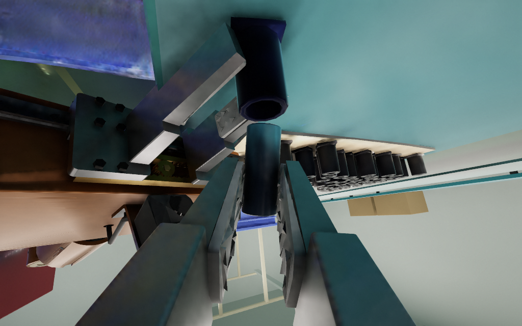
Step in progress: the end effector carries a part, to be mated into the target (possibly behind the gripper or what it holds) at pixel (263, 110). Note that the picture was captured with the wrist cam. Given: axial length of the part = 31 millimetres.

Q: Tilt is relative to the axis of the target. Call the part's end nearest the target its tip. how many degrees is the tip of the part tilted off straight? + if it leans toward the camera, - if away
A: +10.4°
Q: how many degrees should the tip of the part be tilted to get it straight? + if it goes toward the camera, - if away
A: -10.4°
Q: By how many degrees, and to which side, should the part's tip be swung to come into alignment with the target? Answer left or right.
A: 9.7 degrees, left
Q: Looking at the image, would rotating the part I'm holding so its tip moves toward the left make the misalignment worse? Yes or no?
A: No
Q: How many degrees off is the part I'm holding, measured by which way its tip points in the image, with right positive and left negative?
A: 9.7°
